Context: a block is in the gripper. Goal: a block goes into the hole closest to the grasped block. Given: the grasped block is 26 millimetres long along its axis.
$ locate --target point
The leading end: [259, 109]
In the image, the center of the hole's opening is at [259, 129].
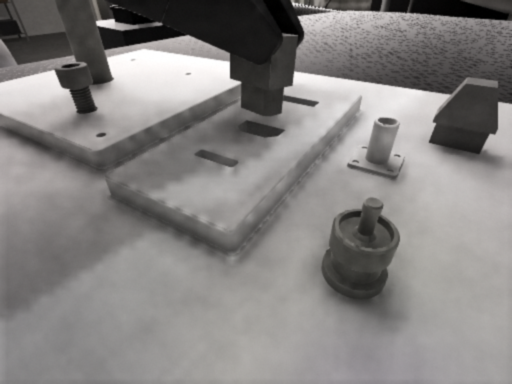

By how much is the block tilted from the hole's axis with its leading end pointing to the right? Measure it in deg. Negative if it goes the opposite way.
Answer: -2.9

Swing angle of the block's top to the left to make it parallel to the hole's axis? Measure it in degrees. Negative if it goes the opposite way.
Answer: 2.9

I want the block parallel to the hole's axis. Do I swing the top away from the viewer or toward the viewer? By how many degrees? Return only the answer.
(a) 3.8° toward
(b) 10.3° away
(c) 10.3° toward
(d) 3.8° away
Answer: a
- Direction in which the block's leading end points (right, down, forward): [-0.04, 0.84, 0.55]
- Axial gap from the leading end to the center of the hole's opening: 8 mm
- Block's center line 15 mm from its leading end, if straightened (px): [259, 68]
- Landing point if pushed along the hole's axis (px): [259, 128]
